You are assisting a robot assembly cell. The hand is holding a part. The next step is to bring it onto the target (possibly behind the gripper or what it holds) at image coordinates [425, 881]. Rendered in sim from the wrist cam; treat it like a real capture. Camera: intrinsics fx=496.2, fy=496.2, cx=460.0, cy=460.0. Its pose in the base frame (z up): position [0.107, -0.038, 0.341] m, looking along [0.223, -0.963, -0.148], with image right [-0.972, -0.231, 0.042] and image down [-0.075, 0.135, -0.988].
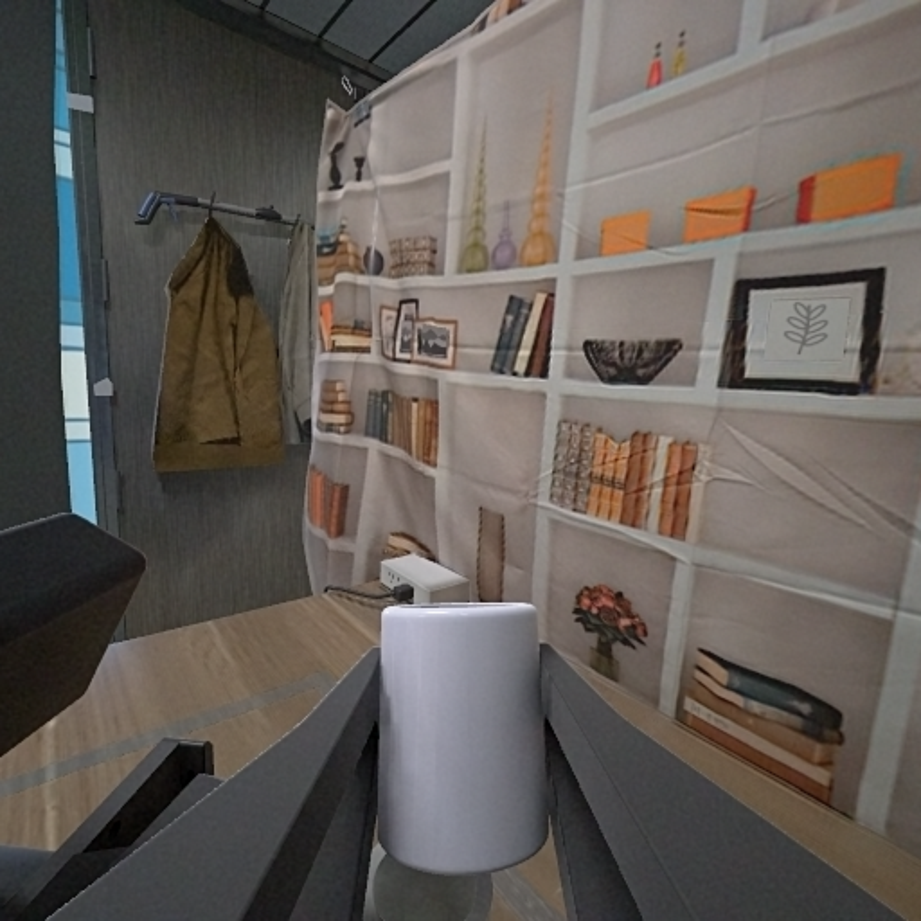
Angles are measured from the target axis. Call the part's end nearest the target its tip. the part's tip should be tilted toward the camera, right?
no

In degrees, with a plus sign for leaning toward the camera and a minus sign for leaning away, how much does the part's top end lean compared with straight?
-22.9°

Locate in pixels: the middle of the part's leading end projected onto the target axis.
(426, 842)

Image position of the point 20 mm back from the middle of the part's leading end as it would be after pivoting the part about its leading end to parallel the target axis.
(467, 737)

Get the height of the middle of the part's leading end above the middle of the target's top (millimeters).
8.5

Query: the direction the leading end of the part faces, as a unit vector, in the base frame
[-0.15, 0.37, -0.92]

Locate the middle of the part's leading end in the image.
(463, 830)

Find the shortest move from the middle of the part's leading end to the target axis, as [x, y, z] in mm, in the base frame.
[6.0, 4.5, 0.0]

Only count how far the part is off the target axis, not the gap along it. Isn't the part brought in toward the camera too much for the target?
No

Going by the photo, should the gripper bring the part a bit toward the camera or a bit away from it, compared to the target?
A bit toward the camera, 3.0 mm.

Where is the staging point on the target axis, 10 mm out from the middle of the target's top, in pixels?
(427, 836)

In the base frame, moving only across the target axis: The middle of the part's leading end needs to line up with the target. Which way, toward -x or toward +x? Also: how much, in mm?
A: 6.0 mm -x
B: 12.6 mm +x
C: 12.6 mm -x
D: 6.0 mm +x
D

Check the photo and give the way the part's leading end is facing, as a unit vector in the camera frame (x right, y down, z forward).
[0.02, 0.97, -0.25]

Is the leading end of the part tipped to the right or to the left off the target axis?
right

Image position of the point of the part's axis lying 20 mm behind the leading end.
(461, 718)

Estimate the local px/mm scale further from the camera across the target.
5.2

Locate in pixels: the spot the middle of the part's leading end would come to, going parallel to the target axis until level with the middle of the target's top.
(461, 868)
